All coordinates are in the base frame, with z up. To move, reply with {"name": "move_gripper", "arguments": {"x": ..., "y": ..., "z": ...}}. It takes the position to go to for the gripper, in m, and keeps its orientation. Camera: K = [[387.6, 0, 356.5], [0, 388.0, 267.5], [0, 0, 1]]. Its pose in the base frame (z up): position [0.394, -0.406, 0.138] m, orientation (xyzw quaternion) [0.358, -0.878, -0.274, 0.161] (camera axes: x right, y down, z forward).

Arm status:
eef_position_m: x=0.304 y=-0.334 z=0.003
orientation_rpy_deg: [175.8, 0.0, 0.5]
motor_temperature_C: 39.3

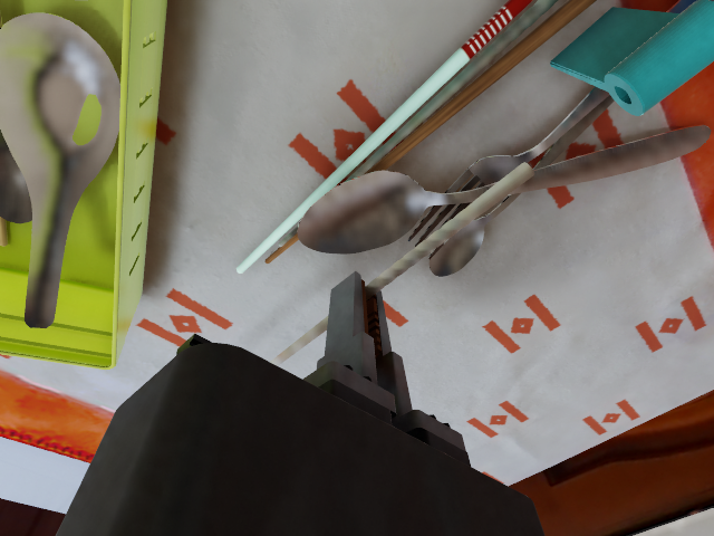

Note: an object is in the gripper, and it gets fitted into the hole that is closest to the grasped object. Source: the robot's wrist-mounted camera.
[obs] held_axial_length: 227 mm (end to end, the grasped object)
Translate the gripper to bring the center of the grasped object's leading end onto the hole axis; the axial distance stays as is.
{"name": "move_gripper", "arguments": {"x": 0.301, "y": -0.334, "z": -0.001}}
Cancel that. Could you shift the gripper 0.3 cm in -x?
{"name": "move_gripper", "arguments": {"x": 0.301, "y": -0.334, "z": 0.003}}
